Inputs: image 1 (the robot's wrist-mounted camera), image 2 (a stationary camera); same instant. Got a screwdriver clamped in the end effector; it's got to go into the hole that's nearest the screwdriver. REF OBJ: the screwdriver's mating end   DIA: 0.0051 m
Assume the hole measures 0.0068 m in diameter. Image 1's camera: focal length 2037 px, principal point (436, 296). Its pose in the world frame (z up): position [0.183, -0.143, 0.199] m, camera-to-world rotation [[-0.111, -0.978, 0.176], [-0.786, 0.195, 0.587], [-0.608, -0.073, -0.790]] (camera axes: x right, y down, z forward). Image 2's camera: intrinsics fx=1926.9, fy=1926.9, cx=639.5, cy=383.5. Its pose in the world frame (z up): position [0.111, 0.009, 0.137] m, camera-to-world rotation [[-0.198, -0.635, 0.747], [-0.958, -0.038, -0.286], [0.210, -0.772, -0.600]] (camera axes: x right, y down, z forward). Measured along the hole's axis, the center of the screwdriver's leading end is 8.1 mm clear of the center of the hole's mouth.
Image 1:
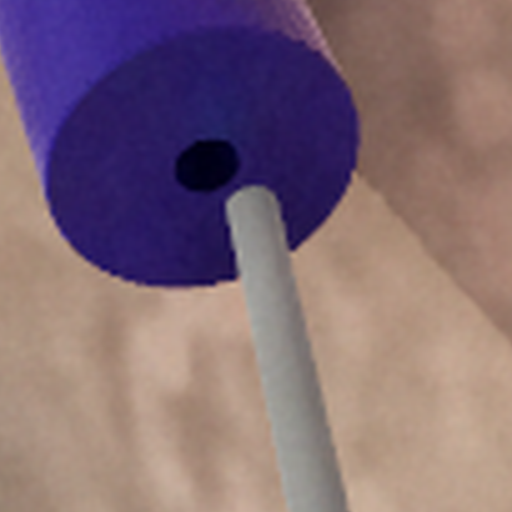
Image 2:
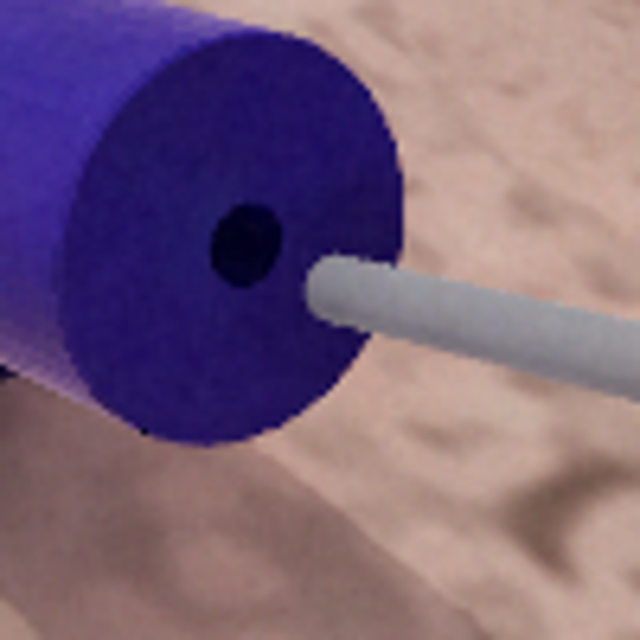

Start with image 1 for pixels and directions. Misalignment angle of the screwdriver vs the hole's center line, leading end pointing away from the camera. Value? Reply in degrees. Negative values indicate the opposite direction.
3.7
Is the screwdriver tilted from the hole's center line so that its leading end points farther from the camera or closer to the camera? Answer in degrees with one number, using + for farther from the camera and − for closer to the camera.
3.7
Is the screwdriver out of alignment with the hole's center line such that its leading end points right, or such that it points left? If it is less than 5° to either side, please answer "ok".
right
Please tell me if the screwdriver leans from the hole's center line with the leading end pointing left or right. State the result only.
right
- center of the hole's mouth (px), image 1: (207, 165)
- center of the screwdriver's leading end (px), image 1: (252, 207)
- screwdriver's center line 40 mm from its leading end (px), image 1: (313, 485)
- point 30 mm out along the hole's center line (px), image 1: (285, 356)
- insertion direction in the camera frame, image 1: [-0.32, -0.63, 0.70]
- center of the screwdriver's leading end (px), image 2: (333, 287)
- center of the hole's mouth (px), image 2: (246, 245)
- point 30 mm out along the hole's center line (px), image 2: (515, 345)
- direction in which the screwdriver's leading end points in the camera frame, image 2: [-0.70, -0.18, 0.70]
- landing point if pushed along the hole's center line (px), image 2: (267, 263)
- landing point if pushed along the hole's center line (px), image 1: (232, 159)
